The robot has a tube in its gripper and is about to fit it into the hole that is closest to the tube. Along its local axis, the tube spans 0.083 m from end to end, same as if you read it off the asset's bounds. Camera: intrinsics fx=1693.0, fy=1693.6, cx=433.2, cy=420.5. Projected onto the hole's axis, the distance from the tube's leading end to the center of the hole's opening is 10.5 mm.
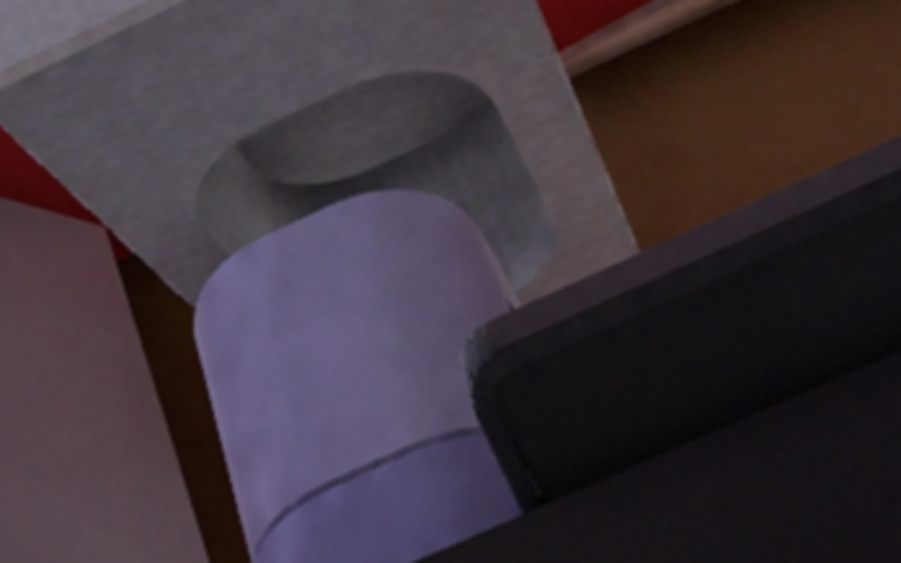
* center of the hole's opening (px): (391, 227)
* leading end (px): (389, 356)
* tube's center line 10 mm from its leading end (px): (425, 464)
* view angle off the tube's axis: 53.2°
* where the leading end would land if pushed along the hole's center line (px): (348, 239)

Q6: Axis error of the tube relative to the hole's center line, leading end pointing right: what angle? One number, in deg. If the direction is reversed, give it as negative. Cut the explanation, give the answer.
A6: 0.3

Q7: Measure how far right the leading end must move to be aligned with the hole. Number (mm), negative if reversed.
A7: 3

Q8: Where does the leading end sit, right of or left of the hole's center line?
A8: left

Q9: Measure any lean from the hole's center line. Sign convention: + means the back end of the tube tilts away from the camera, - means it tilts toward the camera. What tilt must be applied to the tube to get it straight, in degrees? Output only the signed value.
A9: +10.2

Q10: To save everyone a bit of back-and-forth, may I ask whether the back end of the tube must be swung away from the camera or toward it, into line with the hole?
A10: Away

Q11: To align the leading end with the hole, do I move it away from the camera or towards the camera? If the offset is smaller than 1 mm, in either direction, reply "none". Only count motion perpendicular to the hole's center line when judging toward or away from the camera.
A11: none
